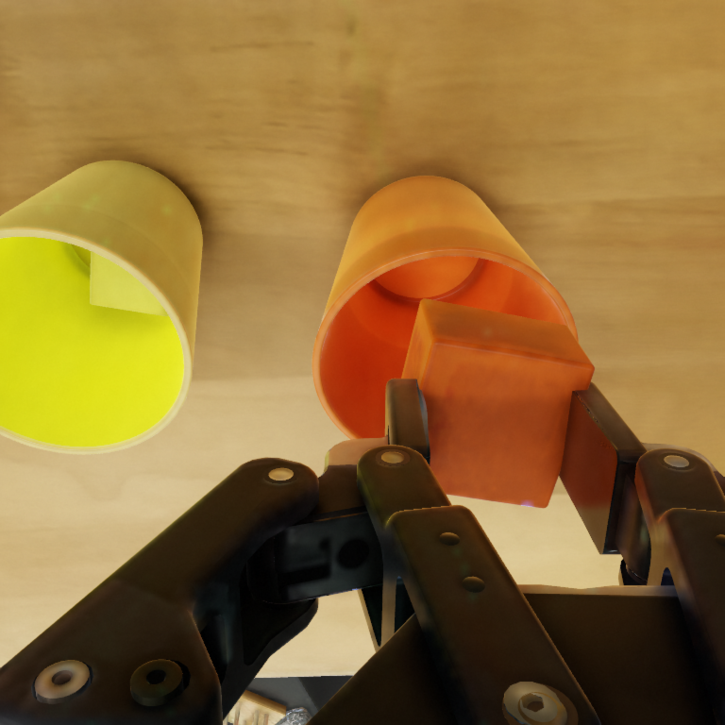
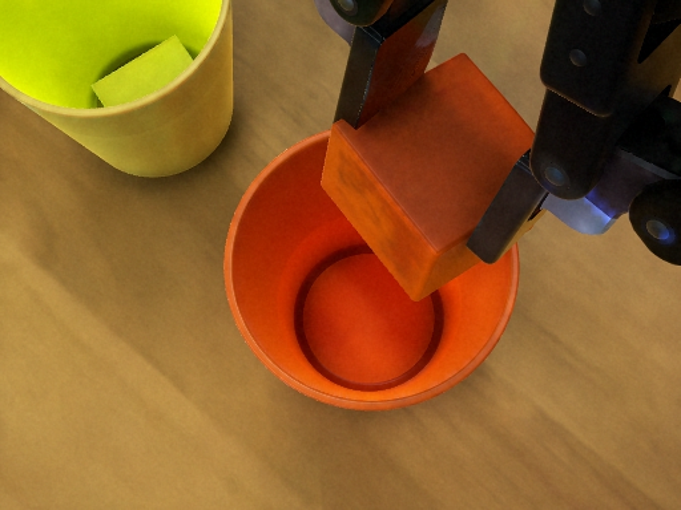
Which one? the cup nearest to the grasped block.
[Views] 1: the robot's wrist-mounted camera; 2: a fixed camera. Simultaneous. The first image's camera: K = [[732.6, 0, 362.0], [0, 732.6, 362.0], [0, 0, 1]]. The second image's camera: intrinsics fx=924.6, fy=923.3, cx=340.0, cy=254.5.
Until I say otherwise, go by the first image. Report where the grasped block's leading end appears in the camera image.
(476, 377)
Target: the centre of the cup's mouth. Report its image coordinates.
(445, 368)
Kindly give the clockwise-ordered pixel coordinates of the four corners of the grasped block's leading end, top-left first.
(420, 295), (568, 324), (527, 452), (388, 427)
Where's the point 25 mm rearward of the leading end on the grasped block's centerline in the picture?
(492, 422)
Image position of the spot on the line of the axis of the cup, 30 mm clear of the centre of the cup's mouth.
(456, 435)
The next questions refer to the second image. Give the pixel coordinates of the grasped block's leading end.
(426, 206)
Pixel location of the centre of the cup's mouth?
(371, 261)
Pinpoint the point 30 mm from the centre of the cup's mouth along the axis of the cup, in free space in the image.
(372, 229)
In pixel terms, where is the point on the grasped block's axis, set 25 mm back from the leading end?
(449, 153)
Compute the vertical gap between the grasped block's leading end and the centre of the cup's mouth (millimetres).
24.1 mm
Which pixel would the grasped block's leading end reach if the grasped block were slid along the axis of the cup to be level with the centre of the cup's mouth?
(420, 234)
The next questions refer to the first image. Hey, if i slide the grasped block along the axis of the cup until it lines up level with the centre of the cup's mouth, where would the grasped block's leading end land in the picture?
(464, 327)
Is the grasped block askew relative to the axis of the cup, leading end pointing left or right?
left
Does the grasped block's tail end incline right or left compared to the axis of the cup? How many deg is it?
right, 2 degrees
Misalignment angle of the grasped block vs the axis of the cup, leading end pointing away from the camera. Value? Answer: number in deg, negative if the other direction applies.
12
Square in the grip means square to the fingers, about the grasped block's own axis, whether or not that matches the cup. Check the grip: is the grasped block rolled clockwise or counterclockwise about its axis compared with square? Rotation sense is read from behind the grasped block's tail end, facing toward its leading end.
clockwise
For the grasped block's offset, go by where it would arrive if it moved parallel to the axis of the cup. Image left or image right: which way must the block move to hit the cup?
Image left
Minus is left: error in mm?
7.7 mm
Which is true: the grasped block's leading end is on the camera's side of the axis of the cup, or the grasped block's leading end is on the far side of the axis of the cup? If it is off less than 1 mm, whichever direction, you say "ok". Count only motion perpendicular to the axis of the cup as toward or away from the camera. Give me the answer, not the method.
camera's side
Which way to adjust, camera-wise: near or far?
Far.
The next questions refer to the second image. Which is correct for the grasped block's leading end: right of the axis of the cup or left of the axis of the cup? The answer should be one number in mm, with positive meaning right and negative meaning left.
11.7
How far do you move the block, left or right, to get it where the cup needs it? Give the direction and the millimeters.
11.7 mm left
